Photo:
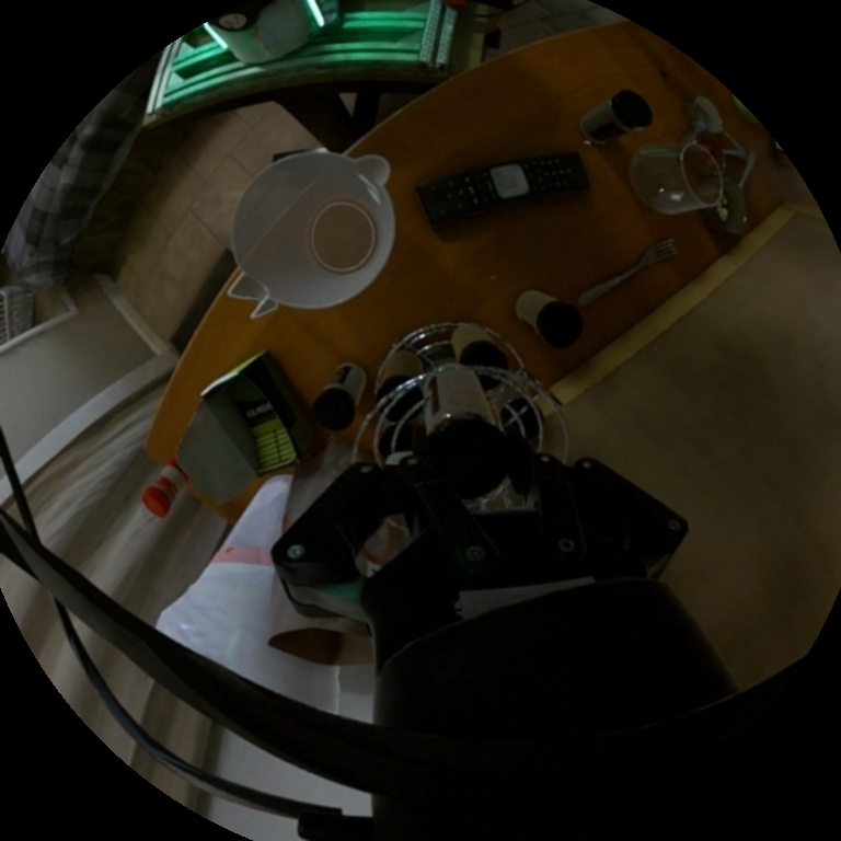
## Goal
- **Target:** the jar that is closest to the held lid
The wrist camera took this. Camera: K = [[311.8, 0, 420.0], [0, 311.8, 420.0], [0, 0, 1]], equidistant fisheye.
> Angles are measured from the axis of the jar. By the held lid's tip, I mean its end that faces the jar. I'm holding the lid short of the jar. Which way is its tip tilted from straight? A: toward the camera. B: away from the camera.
B
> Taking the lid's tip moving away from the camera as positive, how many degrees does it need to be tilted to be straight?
-14°
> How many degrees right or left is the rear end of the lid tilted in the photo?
3° right.
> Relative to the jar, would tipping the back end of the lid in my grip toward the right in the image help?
No
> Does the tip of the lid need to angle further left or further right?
Further right
